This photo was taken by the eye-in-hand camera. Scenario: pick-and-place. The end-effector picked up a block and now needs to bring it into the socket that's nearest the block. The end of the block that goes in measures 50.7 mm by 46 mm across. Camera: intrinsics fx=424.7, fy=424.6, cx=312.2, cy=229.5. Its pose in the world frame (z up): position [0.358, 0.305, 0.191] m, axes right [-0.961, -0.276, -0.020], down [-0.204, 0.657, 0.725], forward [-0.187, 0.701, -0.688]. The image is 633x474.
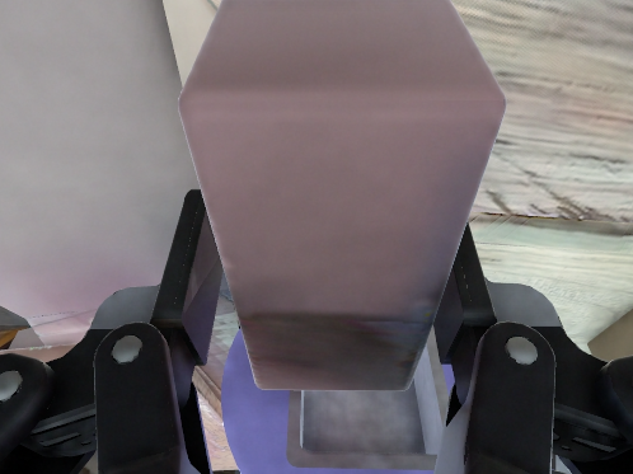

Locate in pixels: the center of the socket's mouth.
[367, 375]

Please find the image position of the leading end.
[330, 318]

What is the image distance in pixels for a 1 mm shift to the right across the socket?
2.8

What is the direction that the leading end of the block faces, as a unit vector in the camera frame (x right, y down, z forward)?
[0.01, 0.68, 0.73]

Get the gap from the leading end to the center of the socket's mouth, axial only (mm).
25.6

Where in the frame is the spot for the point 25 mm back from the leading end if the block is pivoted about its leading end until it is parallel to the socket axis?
[332, 272]

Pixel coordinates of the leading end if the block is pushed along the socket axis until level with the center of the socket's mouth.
[328, 355]

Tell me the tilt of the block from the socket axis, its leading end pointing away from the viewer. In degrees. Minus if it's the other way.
1

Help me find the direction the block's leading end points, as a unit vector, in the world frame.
[-0.28, 0.96, -0.01]

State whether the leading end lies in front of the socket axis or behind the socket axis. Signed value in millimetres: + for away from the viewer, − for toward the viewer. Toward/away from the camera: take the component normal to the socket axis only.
5.5

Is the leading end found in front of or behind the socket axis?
behind
